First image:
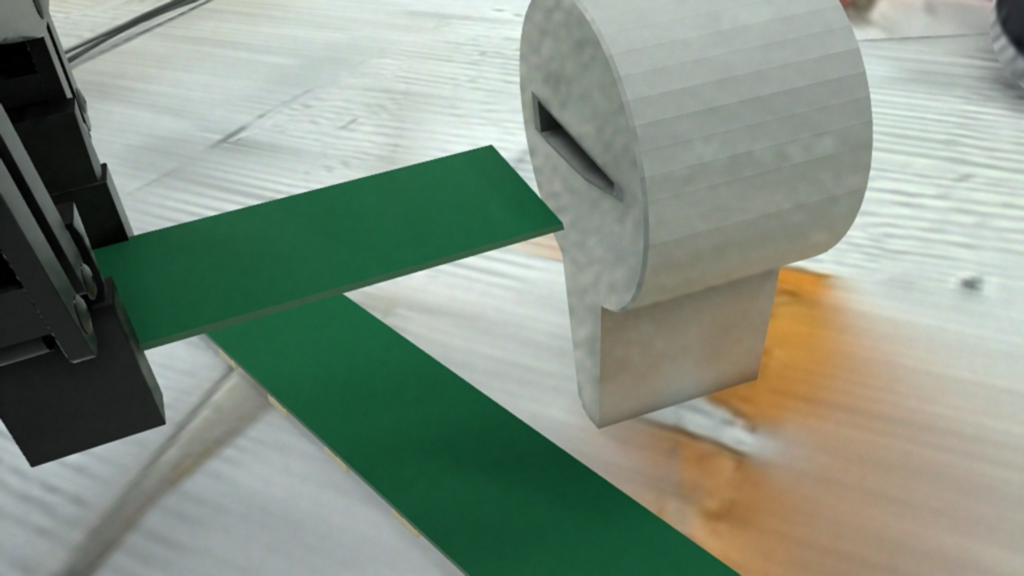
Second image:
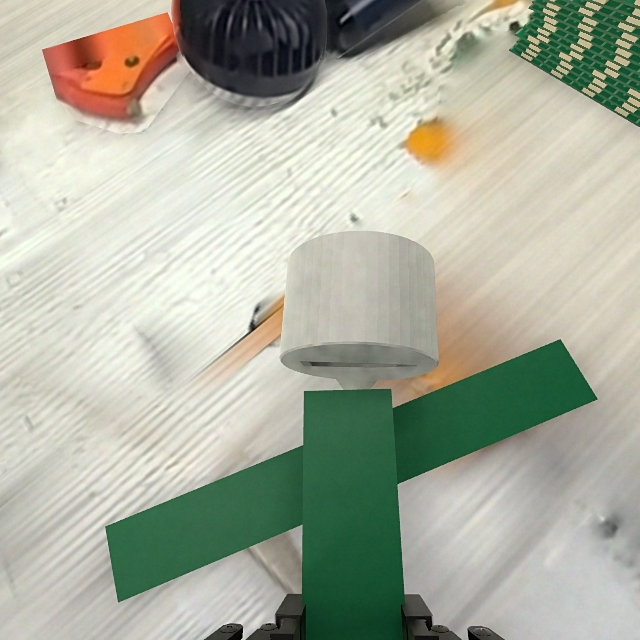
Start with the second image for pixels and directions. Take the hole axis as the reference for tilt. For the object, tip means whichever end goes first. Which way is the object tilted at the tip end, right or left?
Left
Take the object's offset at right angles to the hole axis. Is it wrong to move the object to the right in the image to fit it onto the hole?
No
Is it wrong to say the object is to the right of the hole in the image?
Yes
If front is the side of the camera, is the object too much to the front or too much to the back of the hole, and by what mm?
Too much to the back, 6 mm.
